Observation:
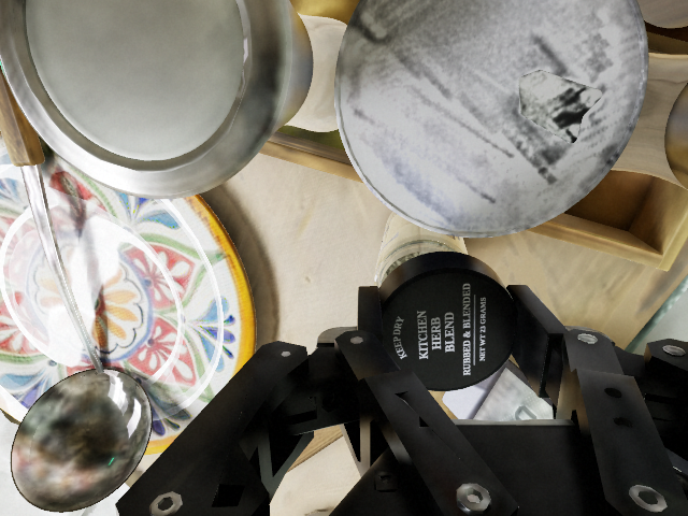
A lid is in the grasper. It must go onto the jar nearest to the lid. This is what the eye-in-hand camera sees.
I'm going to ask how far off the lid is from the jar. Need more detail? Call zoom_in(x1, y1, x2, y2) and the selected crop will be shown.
zoom_in(320, 150, 590, 420)
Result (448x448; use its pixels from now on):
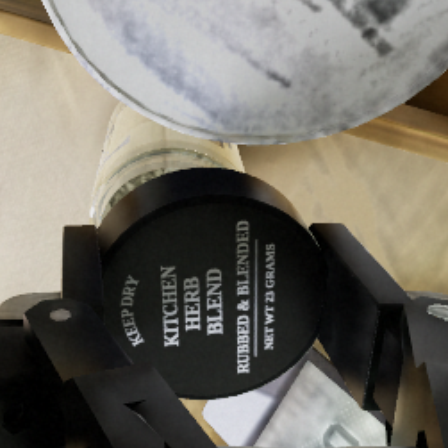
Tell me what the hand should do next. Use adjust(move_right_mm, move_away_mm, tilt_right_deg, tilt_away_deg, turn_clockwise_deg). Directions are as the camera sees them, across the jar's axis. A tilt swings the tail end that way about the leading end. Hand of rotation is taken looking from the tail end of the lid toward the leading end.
adjust(-5.8, 9.1, -7, -4, 0)
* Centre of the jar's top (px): (171, 237)
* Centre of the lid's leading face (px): (198, 270)
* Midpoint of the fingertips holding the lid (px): (196, 260)
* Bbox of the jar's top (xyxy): [91, 161, 254, 309]
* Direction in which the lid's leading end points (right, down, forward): [0.02, -0.39, 0.92]
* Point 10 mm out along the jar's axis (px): (171, 253)
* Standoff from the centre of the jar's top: 38.8 mm
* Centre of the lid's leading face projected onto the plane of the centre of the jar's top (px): (191, 205)
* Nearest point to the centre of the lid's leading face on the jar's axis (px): (173, 307)
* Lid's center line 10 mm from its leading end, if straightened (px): (200, 291)
